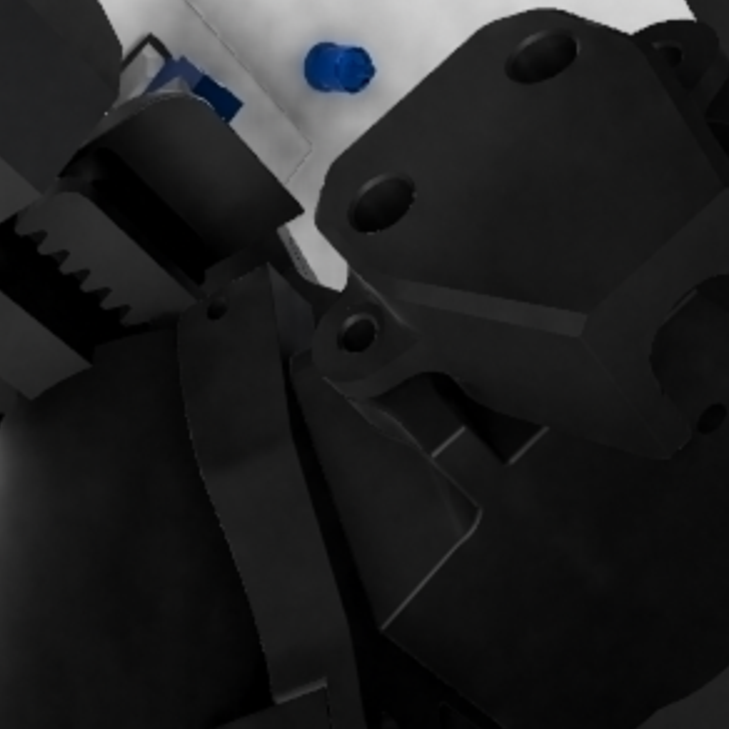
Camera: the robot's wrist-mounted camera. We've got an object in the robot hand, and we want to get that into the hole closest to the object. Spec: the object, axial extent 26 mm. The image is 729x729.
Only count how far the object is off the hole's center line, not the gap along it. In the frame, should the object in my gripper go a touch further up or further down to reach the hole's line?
up
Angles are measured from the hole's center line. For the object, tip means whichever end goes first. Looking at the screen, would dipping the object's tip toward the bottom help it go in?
Yes
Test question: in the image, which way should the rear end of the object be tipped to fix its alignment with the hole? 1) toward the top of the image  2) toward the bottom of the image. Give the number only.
1
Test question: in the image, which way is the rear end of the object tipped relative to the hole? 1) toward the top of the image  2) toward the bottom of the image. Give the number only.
2
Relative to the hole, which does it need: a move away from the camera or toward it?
toward
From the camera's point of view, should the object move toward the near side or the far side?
Toward the near side.
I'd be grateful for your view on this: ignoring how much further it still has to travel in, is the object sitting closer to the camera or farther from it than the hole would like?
farther
